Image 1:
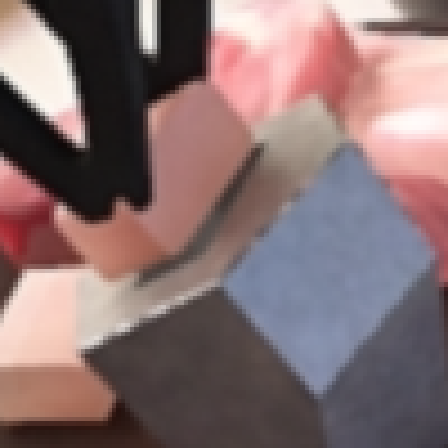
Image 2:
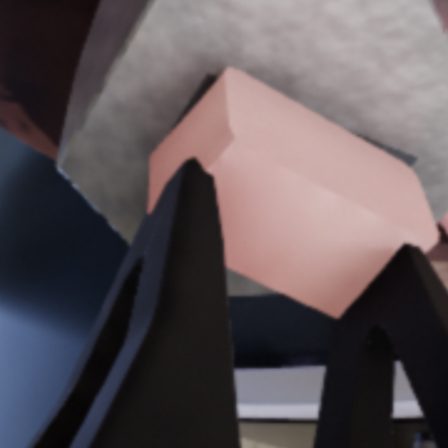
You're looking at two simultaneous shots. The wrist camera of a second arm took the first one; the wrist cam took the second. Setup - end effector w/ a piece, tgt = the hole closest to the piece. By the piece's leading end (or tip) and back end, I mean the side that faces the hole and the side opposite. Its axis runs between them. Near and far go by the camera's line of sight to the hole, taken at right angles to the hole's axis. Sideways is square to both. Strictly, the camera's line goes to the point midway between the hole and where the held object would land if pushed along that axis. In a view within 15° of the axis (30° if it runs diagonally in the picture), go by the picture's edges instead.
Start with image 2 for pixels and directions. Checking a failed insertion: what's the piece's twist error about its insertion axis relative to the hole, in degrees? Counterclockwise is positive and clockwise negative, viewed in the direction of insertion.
-8°
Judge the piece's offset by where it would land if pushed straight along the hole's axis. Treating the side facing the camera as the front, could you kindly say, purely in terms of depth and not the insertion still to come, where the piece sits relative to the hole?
In front of it
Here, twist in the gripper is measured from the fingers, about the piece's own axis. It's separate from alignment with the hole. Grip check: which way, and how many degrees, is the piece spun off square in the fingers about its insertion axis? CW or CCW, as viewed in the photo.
CW 10°
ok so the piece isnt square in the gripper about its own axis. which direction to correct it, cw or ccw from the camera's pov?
ccw
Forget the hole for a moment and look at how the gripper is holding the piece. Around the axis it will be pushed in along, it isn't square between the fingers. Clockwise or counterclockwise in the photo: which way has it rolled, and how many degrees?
clockwise, 10 degrees
